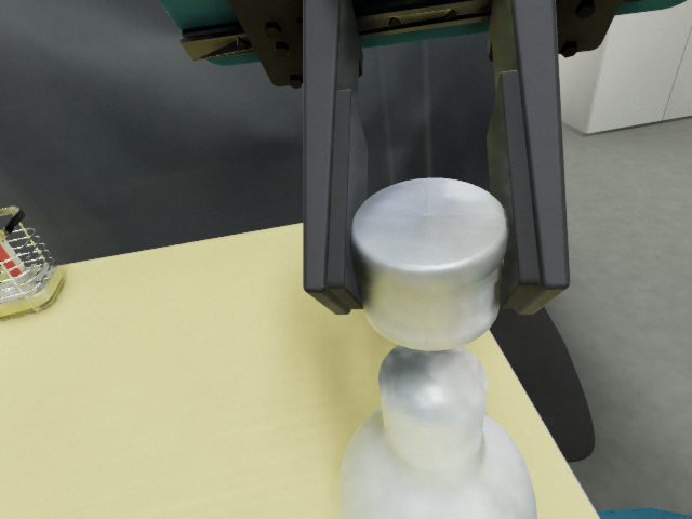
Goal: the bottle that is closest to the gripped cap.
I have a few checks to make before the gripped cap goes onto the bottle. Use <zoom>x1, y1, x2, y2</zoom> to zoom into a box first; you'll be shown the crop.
<zoom>280, 119, 680, 519</zoom>
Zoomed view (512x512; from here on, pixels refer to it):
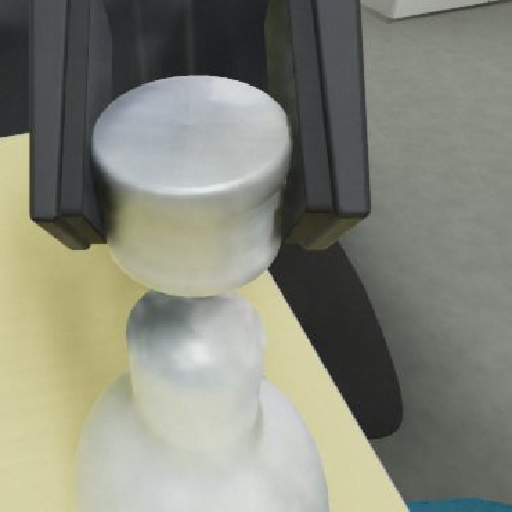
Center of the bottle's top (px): [193, 329]
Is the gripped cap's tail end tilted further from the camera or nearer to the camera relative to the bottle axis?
Nearer
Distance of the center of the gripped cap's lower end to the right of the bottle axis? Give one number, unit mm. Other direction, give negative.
0
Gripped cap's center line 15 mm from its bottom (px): [188, 163]
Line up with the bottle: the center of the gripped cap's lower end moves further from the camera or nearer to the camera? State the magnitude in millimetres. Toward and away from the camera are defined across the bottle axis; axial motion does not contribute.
0 mm
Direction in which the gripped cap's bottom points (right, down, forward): [0.15, 0.75, 0.64]
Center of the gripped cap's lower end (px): [190, 231]
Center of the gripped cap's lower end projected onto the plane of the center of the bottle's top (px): [192, 329]
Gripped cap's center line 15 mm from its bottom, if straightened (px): [189, 158]
